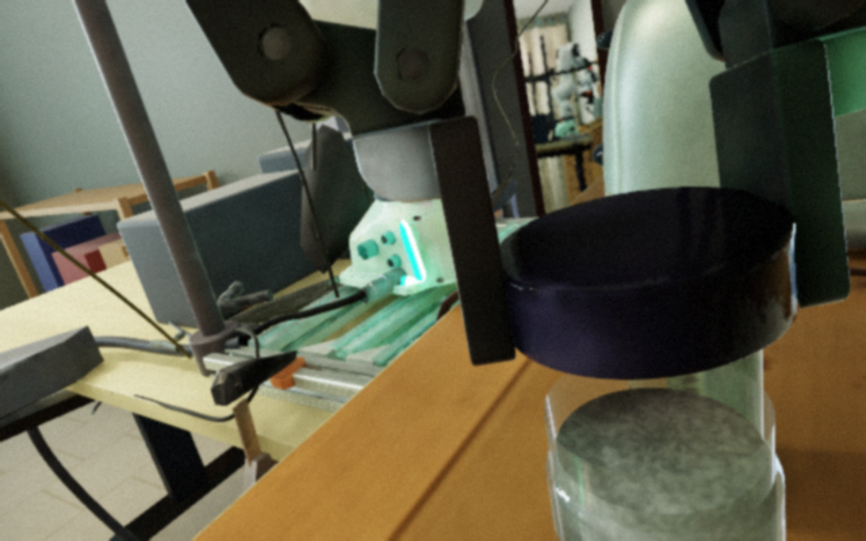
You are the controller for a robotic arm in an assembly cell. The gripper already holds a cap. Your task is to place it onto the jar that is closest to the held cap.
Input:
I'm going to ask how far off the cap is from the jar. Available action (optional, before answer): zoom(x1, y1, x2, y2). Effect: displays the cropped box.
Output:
zoom(406, 81, 866, 541)
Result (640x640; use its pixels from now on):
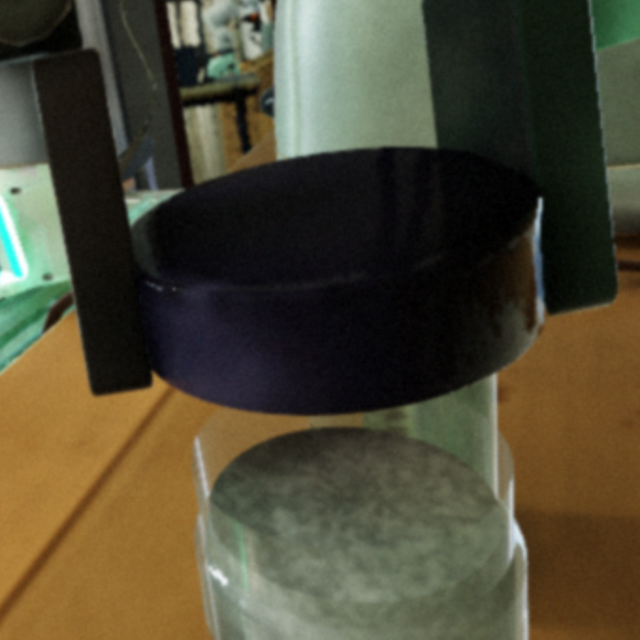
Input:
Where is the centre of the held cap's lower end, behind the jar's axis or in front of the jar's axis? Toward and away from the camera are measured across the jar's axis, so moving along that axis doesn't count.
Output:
In front
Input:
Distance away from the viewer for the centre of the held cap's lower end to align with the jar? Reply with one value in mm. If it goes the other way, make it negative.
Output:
4.5
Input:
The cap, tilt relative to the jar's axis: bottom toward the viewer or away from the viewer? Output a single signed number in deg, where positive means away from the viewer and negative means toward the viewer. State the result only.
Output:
1.8
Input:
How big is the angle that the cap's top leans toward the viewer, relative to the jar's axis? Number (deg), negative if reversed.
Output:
1.8
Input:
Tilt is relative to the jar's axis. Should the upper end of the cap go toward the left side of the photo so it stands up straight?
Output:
No
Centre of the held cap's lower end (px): [325, 310]
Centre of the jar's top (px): [345, 501]
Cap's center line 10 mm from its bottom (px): [313, 232]
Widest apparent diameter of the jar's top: 296 px
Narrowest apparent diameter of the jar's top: 175 px
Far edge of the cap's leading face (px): [318, 240]
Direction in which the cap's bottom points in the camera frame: [0.25, 0.91, 0.34]
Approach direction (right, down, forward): [0.20, 0.93, 0.32]
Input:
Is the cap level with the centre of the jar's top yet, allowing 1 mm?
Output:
No
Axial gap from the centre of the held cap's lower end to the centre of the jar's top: 30.6 mm
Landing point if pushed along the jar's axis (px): [344, 522]
